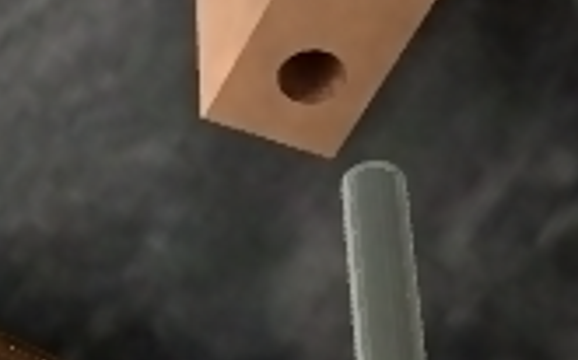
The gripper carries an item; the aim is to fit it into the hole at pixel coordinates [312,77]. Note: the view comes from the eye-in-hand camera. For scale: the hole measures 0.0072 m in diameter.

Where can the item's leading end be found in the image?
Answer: (373, 184)
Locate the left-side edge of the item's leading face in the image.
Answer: (341, 187)
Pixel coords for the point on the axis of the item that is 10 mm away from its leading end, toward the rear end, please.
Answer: (380, 253)
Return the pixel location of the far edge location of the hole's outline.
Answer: (315, 103)
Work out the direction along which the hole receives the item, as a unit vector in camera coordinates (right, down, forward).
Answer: [-0.07, -0.77, 0.63]
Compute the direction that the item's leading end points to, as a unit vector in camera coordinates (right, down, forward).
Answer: [-0.06, -0.78, 0.63]
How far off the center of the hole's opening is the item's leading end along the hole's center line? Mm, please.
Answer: 8.6 mm
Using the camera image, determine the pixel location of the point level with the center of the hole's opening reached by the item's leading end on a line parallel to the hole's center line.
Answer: (367, 127)
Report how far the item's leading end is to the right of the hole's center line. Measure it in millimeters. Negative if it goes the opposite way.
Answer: 5.2
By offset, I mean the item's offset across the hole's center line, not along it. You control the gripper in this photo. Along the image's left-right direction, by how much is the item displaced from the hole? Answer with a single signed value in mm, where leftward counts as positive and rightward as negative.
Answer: -5.2 mm
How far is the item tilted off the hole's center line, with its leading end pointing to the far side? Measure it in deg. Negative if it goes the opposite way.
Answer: -0.3
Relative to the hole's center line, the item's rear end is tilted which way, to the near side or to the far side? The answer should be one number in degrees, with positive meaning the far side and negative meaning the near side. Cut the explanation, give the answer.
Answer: 0.3
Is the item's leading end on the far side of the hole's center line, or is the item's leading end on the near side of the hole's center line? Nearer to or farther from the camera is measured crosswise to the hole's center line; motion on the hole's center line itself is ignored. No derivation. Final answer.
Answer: Far side
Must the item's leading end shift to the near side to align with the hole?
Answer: Yes
